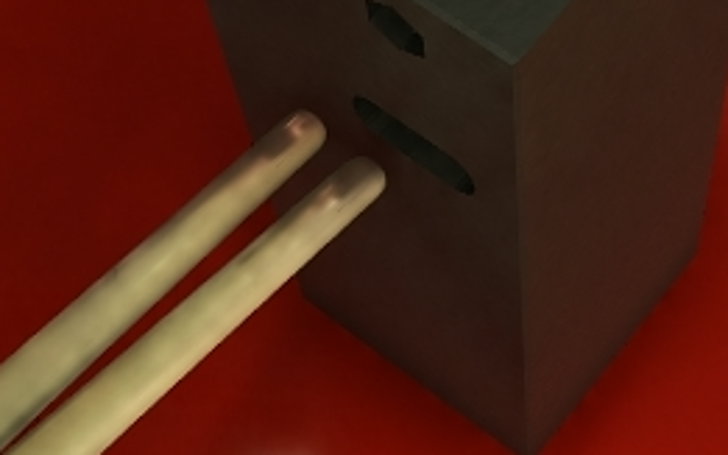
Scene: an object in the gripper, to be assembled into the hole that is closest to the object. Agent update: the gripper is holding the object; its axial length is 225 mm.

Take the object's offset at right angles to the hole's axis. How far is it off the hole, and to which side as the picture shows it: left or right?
4 mm to the left
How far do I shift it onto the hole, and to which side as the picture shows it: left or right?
4 mm to the right
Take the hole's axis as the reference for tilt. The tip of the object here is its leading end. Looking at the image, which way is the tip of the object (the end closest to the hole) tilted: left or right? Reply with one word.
right
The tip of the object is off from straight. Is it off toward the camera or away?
away
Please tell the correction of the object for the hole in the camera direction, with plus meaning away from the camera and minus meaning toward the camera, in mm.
-3 mm
